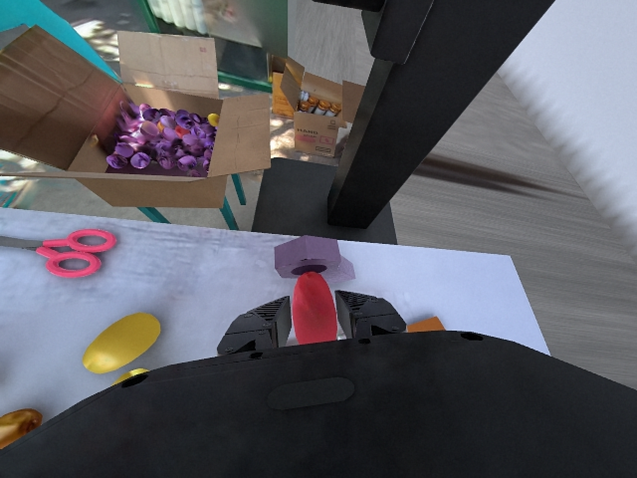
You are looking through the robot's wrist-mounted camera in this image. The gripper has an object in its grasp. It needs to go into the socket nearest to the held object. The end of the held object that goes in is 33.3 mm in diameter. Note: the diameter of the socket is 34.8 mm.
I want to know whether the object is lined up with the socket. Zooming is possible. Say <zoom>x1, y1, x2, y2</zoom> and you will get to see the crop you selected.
<zoom>260, 250, 370, 360</zoom>
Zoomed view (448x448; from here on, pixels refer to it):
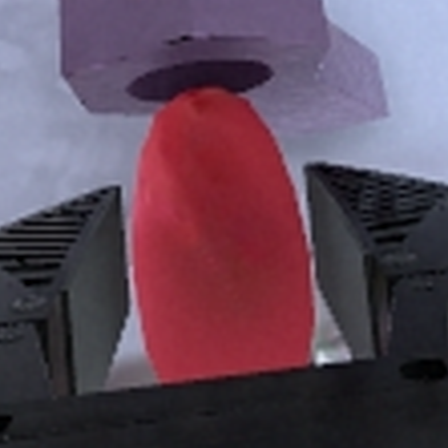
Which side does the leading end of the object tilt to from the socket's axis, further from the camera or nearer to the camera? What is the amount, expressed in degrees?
0 degrees
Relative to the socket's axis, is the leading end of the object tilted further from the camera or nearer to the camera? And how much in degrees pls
0 degrees
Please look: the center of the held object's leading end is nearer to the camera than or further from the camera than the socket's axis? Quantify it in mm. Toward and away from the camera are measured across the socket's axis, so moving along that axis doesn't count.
Unclear from this view: probably between 4.0 mm further and 19.0 mm further. I'd look again from closer, or from another side.
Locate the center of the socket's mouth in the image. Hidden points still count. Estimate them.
(200, 82)
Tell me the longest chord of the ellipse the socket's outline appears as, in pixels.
149
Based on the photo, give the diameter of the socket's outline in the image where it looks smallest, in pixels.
40
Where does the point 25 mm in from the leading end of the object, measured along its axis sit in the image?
(213, 199)
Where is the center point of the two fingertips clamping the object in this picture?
(218, 233)
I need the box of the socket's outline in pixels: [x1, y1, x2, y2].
[126, 59, 274, 103]
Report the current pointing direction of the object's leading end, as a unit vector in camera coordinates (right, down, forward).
[-0.14, -0.89, 0.42]
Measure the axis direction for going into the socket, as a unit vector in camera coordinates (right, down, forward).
[-0.13, -0.90, 0.42]
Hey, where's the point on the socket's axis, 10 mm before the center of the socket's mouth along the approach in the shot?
(205, 125)
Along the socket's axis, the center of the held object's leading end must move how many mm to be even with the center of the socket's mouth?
0.6 mm
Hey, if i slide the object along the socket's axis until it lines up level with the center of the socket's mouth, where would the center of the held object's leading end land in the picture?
(200, 89)
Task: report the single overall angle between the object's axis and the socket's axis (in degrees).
1
